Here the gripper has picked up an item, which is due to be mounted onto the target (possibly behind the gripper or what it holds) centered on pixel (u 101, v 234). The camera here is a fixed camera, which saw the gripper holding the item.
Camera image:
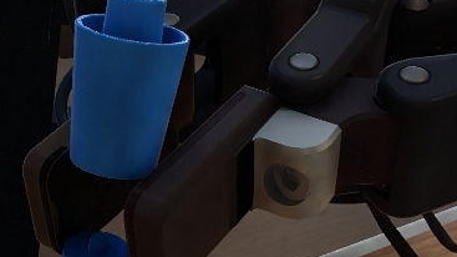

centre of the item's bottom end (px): x=113, y=162
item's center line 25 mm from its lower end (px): x=136, y=9
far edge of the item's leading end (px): x=115, y=147
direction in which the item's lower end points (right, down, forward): [-0.17, 0.89, 0.43]
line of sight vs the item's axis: 69°
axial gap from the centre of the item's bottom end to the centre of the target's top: 1.43 cm
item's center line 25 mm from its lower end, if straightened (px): x=134, y=16
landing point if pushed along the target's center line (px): x=102, y=234

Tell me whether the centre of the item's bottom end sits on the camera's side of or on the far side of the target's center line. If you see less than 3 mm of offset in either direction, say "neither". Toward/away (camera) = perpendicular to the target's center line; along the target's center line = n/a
neither

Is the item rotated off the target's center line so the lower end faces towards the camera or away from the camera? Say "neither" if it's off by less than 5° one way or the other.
towards

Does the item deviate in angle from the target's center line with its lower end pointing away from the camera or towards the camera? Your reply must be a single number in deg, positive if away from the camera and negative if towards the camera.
-9

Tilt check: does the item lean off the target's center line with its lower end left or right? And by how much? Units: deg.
0°
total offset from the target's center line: 0.04 cm
